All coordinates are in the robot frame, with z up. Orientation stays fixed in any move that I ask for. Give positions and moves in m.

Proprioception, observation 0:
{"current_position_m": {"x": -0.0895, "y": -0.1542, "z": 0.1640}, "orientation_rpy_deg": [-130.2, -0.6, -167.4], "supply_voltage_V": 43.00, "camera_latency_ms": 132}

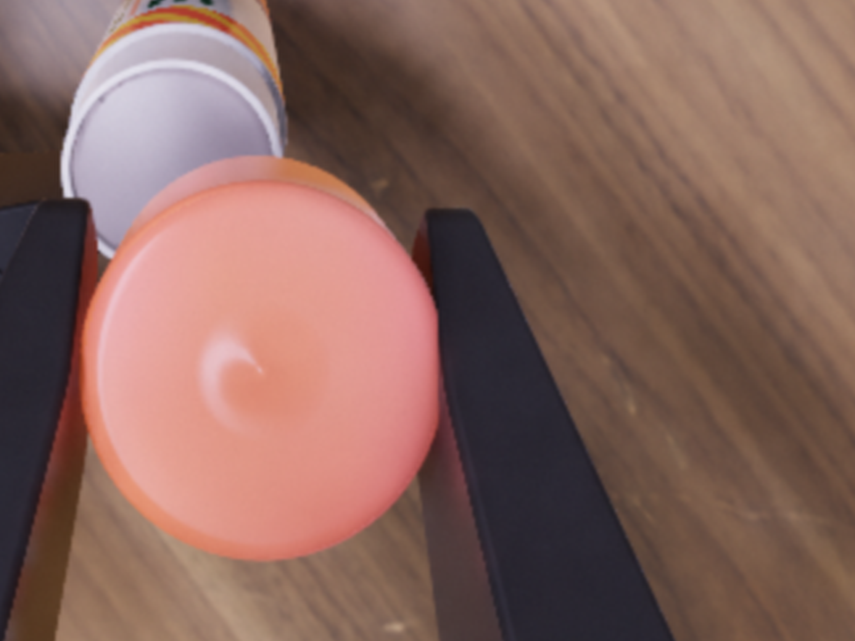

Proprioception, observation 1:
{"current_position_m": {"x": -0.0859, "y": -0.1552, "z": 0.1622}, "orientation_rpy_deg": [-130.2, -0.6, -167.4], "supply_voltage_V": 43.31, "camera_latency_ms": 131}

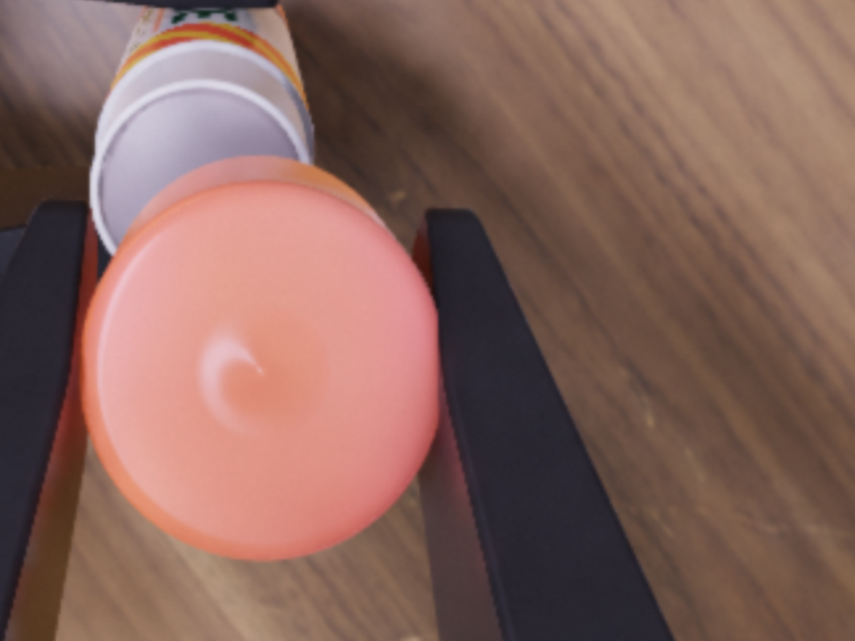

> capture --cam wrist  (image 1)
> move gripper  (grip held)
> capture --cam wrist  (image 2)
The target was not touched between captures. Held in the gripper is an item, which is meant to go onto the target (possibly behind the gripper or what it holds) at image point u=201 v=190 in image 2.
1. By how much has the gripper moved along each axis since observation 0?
{"x": 0.0036, "y": -0.0010, "z": -0.0018}
